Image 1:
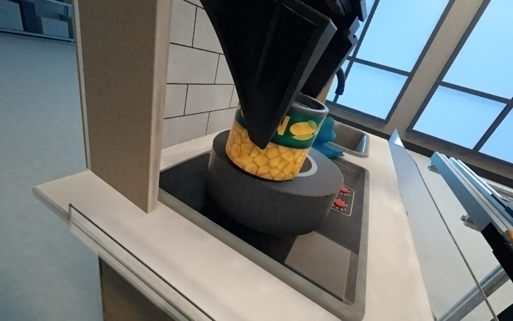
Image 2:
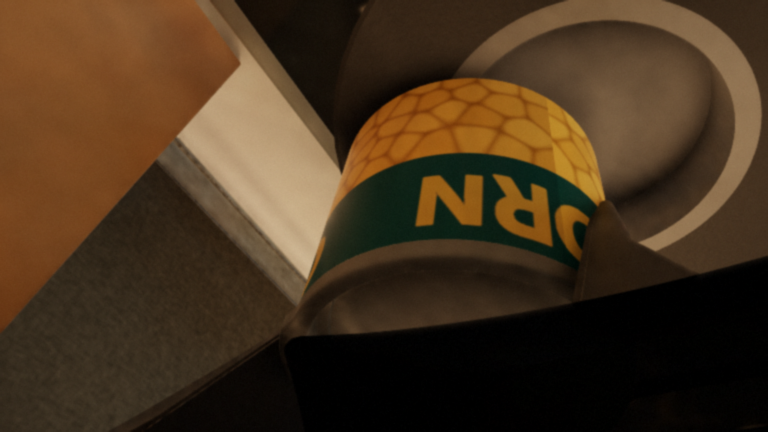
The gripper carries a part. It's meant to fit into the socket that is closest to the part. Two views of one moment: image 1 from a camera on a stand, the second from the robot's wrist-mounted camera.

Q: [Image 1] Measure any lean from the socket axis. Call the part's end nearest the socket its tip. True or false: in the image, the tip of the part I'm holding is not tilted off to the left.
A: False
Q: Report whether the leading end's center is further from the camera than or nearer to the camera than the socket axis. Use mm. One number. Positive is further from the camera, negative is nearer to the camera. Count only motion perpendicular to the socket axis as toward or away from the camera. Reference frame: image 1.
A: -26.8
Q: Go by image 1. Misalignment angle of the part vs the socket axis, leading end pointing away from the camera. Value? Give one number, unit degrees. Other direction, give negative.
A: +1
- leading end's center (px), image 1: (262, 157)
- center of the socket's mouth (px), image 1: (279, 154)
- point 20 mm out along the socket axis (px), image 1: (285, 135)
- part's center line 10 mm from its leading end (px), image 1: (266, 147)
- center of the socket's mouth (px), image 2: (583, 154)
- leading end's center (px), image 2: (467, 190)
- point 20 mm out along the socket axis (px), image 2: (594, 202)
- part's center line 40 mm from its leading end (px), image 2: (461, 309)
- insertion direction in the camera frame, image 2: [0.16, -0.62, 0.77]
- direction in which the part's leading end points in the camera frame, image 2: [0.14, -0.65, 0.74]
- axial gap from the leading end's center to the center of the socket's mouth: 3.6 mm
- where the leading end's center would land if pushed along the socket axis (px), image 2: (467, 183)
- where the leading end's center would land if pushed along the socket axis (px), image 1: (261, 161)
